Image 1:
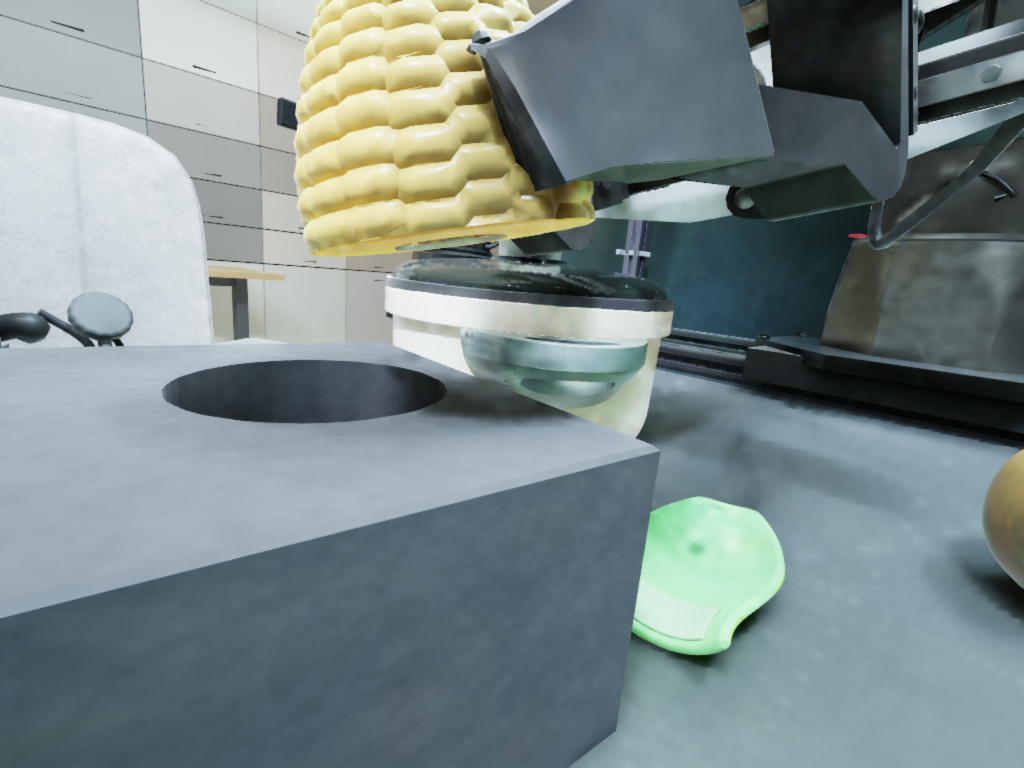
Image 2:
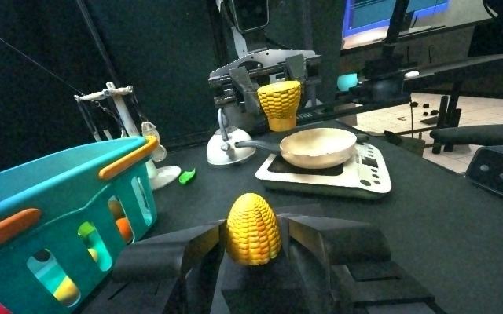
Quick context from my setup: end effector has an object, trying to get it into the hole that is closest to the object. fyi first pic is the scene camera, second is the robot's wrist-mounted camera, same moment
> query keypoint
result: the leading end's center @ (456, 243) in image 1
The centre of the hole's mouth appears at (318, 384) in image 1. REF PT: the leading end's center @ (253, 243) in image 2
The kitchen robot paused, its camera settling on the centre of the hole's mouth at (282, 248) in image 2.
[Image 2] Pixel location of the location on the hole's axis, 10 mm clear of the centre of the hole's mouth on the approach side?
(281, 239)
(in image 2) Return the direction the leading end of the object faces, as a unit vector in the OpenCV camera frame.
[0.08, 0.97, 0.25]
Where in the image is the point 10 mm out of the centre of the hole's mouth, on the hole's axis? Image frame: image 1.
(318, 323)
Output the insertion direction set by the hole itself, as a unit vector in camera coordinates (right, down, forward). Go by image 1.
[-0.08, 0.97, 0.22]
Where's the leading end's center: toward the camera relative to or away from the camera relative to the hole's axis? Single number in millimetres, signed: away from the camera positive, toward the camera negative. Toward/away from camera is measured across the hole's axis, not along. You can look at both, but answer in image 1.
-12
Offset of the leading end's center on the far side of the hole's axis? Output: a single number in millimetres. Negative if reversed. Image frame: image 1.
-12
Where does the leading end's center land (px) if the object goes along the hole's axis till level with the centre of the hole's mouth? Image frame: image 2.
(259, 265)
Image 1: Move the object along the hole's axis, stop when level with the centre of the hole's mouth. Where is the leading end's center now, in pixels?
(446, 405)
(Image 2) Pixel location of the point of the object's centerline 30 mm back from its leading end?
(250, 205)
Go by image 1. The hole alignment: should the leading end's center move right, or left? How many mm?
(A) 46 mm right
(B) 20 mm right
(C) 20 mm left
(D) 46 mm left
C
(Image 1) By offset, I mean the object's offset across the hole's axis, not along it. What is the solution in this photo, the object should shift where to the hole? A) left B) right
A
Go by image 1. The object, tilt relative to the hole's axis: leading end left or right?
right
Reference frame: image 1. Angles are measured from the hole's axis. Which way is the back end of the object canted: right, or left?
It's canted left.
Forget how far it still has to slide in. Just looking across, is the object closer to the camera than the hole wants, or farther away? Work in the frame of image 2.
closer
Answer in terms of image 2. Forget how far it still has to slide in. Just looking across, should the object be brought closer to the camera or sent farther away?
farther away
